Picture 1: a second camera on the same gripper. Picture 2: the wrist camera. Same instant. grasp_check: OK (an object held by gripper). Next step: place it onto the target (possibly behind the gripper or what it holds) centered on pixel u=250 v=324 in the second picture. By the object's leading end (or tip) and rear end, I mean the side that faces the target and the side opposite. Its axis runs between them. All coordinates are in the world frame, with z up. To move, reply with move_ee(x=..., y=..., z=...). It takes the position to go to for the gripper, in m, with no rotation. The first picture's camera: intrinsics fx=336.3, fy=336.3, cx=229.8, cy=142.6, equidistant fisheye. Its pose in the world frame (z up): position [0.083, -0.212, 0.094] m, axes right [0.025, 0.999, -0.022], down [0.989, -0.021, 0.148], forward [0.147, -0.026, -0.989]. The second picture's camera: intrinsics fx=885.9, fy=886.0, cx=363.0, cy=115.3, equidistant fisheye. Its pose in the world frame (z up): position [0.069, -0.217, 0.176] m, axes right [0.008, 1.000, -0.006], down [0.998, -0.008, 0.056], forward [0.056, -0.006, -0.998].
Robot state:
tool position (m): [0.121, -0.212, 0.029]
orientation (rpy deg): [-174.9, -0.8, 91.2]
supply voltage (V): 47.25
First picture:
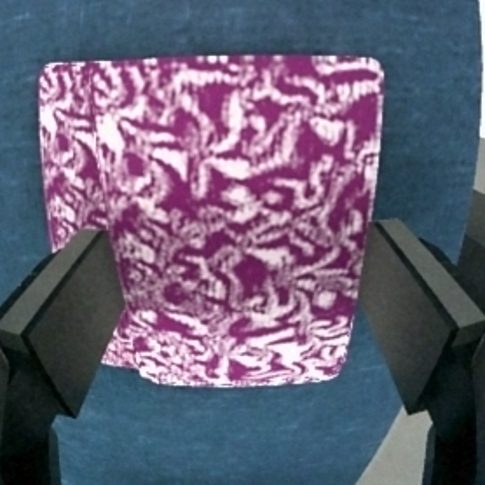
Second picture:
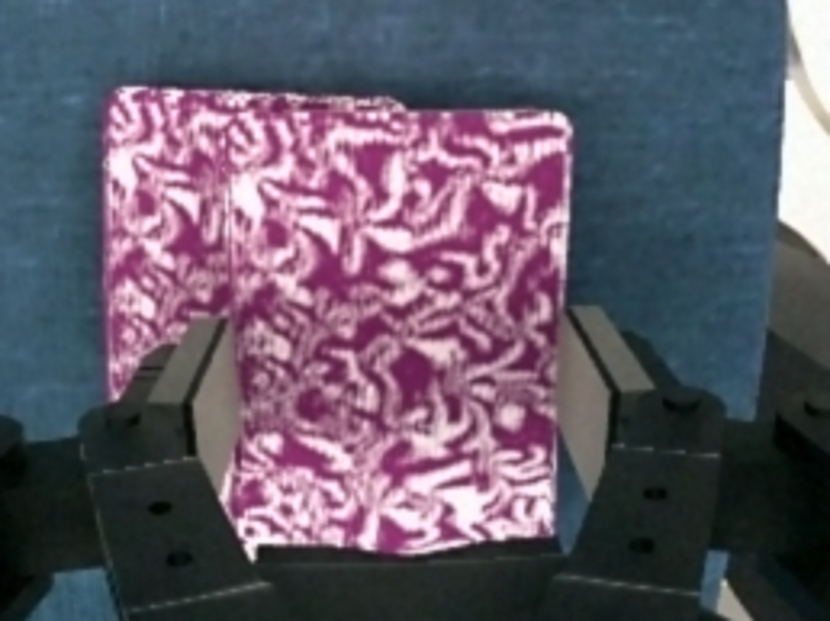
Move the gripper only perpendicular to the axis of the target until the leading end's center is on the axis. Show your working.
Now at [0.121, -0.212, 0.029]
Move by [-0.003, -0.028, 0.000]
x: 0.121 - 0.003 = 0.118
y: -0.212 - 0.028 = -0.240
z: 0.029 + 0.000 = 0.029
=> move_ee(x=0.118, y=-0.240, z=0.029)

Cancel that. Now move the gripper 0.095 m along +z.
move_ee(x=0.121, y=-0.212, z=0.124)
